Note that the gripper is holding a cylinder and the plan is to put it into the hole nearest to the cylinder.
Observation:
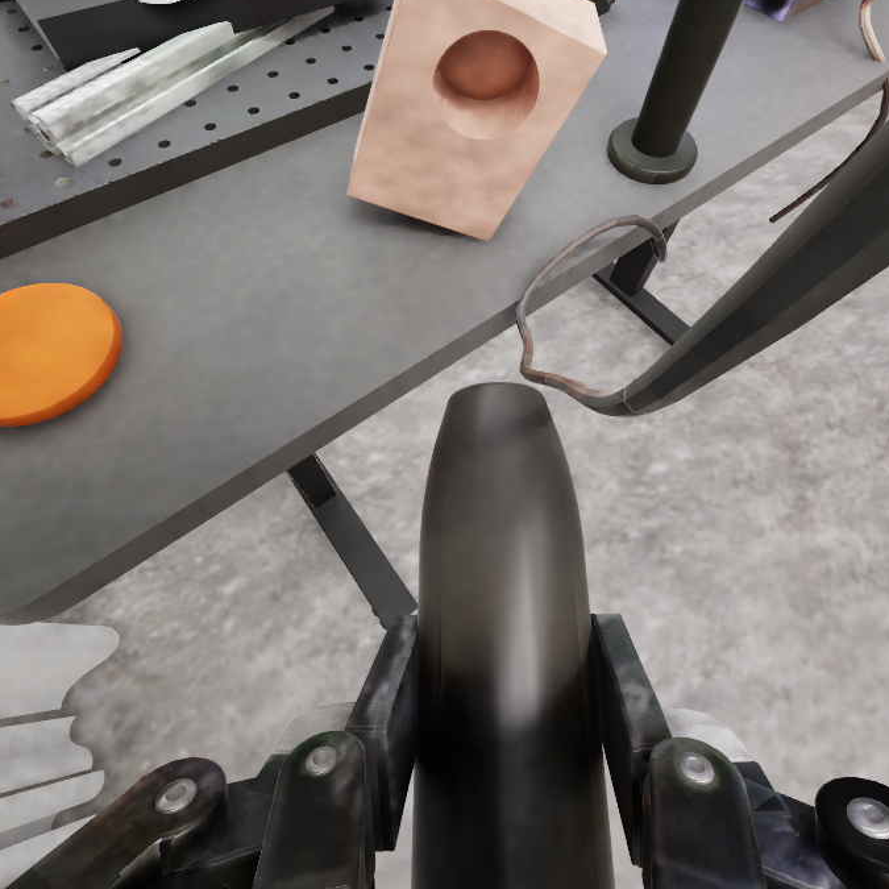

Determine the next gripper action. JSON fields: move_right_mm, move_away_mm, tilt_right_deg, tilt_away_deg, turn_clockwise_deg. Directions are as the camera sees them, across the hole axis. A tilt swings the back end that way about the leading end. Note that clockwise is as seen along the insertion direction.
{"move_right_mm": -0.6, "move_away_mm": -7.8, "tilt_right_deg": 0, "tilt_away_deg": -10, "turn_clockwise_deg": 0}
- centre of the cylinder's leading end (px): (495,395)
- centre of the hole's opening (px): (485,89)
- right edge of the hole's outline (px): (540,86)
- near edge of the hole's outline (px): (484,29)
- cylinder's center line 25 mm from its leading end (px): (498,490)
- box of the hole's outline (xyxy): [432, 30, 539, 139]
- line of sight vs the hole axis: 29°
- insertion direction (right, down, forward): [0.01, -0.86, 0.50]
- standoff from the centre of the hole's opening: 129.4 mm
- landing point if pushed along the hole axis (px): (487,109)
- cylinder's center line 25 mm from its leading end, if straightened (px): (498,486)
